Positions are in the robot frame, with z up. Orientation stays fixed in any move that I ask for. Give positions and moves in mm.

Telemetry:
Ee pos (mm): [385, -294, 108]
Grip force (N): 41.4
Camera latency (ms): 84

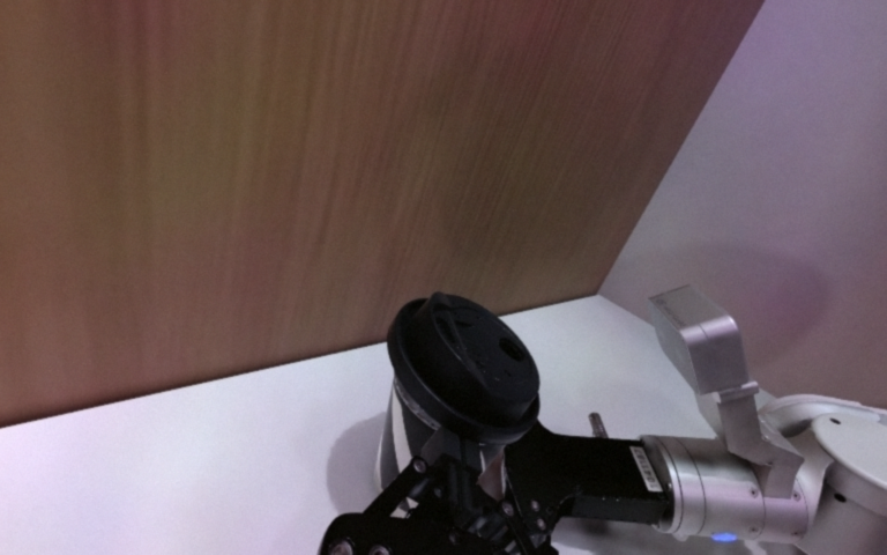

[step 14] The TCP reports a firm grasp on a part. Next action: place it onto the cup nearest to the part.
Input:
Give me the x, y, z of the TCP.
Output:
[385, -294, 108]
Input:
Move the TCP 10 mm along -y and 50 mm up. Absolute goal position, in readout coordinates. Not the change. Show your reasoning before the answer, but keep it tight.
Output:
Now at [385, -294, 108]
Move by [0, -10, 50]
x: 385 + 0 = 385
y: -294 - 10 = -304
z: 108 + 50 = 158
Answer: [385, -304, 158]
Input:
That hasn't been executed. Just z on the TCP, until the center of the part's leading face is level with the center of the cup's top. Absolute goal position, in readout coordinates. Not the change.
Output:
[385, -294, 81]
